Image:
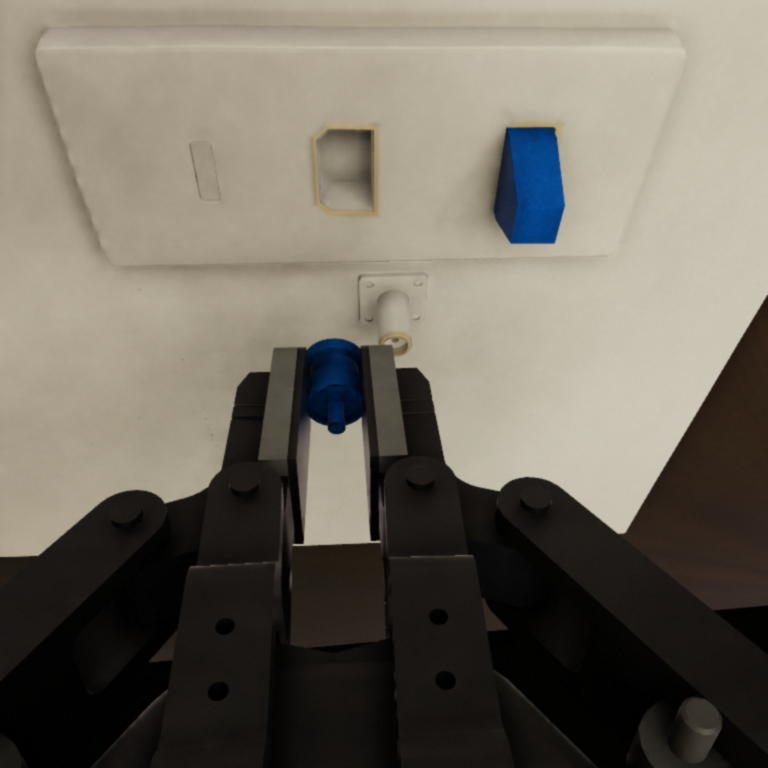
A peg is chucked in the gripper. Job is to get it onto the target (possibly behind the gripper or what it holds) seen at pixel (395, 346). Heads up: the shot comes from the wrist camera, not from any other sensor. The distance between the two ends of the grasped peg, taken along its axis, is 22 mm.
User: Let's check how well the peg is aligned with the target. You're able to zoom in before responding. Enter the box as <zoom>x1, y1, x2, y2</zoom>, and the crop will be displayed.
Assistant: <zoom>190, 240, 480, 530</zoom>
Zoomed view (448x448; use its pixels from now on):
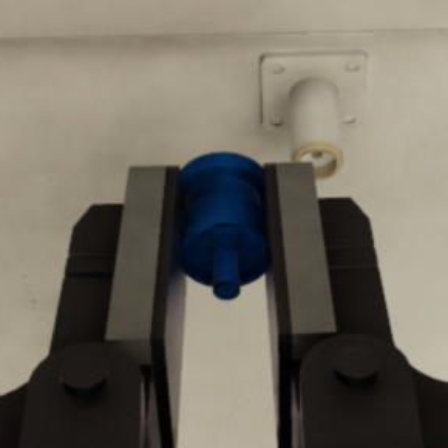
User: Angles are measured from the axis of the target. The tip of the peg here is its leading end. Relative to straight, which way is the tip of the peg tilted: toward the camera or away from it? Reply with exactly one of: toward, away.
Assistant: away
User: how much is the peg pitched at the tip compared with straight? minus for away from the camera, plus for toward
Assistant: -9°
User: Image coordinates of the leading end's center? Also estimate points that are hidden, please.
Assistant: (222,185)
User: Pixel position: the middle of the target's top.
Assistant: (317,164)
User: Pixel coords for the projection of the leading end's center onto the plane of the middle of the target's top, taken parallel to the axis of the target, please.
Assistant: (221,134)
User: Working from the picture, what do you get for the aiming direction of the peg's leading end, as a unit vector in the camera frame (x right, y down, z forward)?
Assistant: [-0.06, -0.68, 0.73]
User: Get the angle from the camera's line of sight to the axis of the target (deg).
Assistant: 49
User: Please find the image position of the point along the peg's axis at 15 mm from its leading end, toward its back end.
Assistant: (224,257)
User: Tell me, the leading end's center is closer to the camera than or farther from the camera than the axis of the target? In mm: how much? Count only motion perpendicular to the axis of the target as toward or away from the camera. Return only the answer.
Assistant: 8 mm closer
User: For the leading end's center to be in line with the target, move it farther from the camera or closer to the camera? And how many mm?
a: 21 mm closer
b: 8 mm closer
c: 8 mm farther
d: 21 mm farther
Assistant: c
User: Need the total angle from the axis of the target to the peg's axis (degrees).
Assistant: 9
